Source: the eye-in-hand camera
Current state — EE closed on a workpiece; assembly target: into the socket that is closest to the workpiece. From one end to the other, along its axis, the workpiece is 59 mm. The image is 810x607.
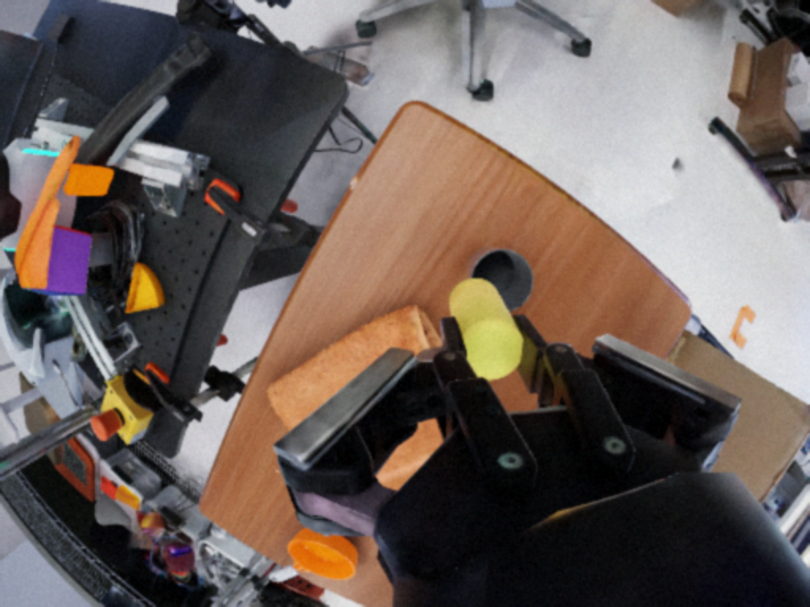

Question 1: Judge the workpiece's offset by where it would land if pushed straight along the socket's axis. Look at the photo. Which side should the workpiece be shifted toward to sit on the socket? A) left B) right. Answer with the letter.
B
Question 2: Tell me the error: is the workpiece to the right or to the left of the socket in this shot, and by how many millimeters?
To the left, 21.4 millimeters
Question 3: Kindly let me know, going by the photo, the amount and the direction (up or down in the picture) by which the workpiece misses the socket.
Down, 8.1 mm
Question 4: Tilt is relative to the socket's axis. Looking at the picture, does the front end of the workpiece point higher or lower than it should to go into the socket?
higher
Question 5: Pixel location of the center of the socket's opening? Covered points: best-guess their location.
(502, 281)
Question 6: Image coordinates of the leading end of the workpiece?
(474, 302)
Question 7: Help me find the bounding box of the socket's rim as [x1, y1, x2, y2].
[471, 250, 531, 311]
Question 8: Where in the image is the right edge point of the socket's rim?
(531, 282)
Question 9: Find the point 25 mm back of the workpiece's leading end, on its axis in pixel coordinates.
(480, 319)
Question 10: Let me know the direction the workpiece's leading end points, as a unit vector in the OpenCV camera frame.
[0.05, -0.37, 0.93]
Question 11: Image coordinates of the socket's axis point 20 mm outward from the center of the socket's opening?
(507, 285)
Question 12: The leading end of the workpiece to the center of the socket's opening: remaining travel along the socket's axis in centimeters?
Hard to tell when looking along the axis: probably 3.00 to 5.50 cm. A side view would settle it.
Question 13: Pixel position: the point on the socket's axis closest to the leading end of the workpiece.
(511, 289)
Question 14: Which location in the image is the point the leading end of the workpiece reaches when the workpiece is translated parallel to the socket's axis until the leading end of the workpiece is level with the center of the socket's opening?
(470, 292)
